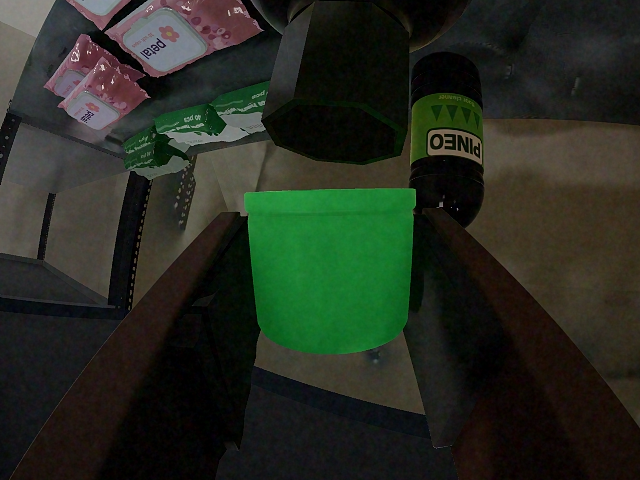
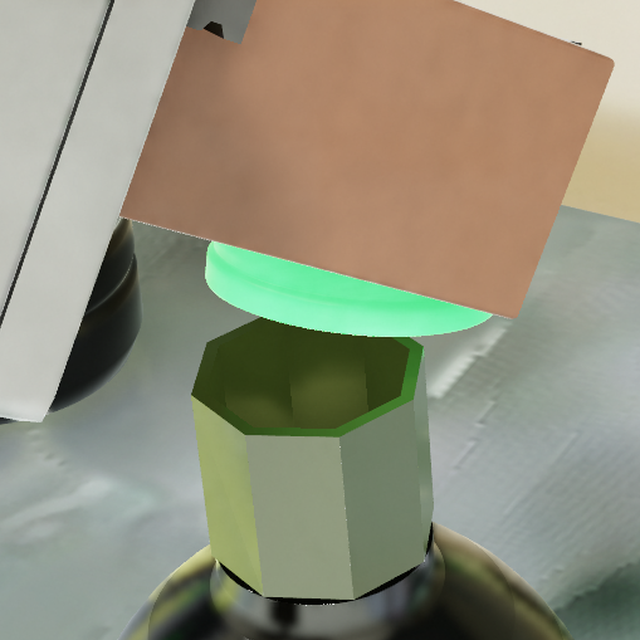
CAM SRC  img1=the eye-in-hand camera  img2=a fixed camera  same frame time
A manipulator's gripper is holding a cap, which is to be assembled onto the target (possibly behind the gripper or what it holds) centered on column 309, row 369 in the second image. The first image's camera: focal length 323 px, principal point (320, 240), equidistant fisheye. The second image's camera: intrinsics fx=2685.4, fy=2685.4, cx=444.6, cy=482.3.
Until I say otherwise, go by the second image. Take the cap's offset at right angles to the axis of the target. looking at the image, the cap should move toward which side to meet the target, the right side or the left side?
the left side

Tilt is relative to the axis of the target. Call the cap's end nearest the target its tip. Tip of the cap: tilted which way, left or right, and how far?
10° to the left

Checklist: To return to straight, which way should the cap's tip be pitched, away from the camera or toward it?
The tip should be pitched 15° away from the camera.

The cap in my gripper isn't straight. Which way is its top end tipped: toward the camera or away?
Away from the camera.

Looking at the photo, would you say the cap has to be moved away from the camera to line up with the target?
No

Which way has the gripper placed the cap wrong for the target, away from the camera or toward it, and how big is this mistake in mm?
Away from the camera, 2.9 mm.

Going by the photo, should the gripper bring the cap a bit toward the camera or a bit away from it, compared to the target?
A bit toward the camera, 2.9 mm.
